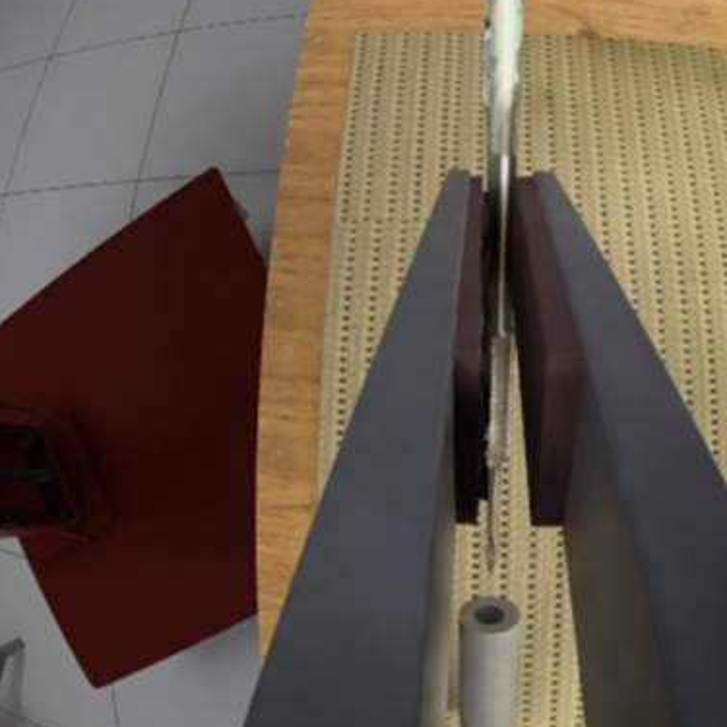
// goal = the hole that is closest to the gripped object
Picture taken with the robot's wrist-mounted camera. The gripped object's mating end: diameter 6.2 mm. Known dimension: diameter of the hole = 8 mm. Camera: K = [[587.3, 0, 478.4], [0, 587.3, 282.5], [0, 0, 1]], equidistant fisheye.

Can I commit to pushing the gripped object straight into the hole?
No. Swing the gripped object's rear end 12 degrees farther from the camera, pivoting on its leading end. Move the gripped object 0.82 cm farther from the camera. Then push it straight in.
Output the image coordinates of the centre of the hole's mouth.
[489, 614]
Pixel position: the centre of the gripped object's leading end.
[490, 575]
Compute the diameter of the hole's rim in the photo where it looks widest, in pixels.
30 px
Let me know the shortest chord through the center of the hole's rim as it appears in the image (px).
19 px
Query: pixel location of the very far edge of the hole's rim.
[489, 605]
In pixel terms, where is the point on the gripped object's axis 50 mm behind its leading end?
[495, 404]
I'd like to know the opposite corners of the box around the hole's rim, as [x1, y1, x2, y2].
[474, 605, 504, 624]
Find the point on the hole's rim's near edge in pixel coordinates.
[489, 624]
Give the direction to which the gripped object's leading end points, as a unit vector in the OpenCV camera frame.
[-0.01, 0.93, 0.37]
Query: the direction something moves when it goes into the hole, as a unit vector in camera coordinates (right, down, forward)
[-0.01, 0.99, 0.17]
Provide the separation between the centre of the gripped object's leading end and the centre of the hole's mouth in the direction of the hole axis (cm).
2.03 cm
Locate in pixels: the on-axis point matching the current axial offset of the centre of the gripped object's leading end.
[491, 555]
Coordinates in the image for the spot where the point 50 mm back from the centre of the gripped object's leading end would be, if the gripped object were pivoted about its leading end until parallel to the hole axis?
[494, 379]
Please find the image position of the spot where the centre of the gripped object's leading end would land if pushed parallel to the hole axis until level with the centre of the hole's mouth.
[488, 634]
